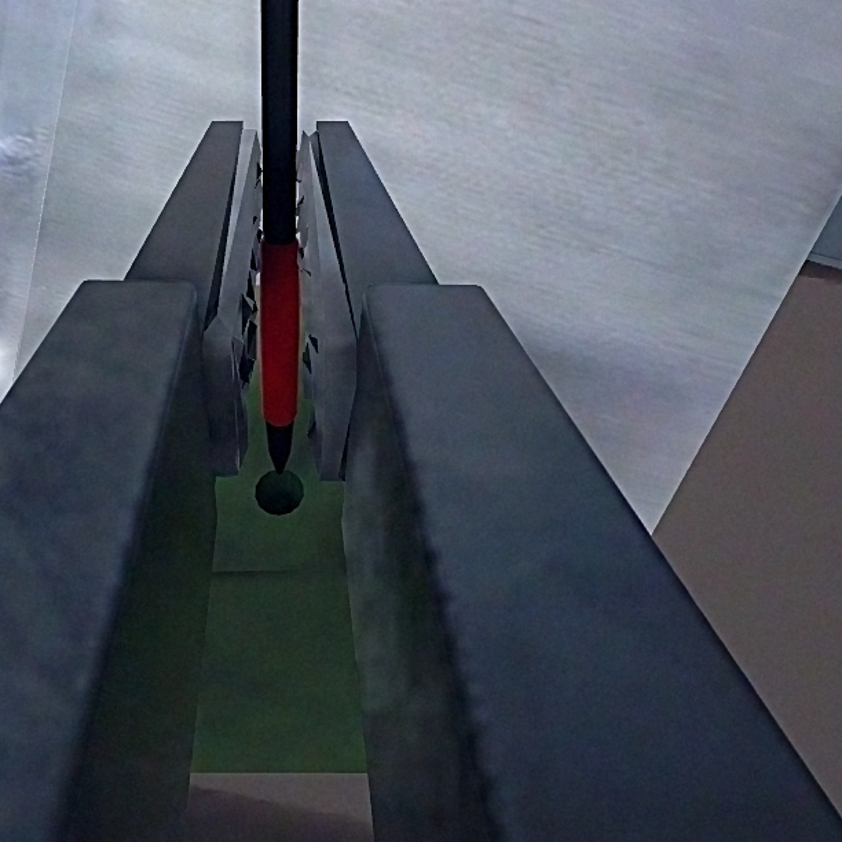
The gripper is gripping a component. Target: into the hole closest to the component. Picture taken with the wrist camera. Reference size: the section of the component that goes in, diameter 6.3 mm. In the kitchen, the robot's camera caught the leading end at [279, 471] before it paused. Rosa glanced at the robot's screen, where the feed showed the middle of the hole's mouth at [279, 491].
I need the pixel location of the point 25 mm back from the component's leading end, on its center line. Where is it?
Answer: [279, 347]

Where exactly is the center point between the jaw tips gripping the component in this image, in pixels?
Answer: [279, 174]

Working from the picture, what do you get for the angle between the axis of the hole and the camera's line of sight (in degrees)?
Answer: 39.5°

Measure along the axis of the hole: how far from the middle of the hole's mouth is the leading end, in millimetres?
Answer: 1.6 mm

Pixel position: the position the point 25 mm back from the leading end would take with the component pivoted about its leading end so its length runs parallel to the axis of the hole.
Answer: [267, 348]

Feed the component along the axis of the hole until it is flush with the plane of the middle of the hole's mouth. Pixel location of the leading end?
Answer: [280, 478]

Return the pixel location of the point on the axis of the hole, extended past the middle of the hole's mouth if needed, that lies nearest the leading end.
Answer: [278, 483]

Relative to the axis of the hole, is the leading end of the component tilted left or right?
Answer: Left

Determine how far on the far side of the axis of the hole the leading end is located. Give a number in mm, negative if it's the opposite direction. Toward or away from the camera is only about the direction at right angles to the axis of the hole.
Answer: 2.2

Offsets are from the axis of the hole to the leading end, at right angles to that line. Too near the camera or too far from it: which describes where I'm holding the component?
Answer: Too far from it.
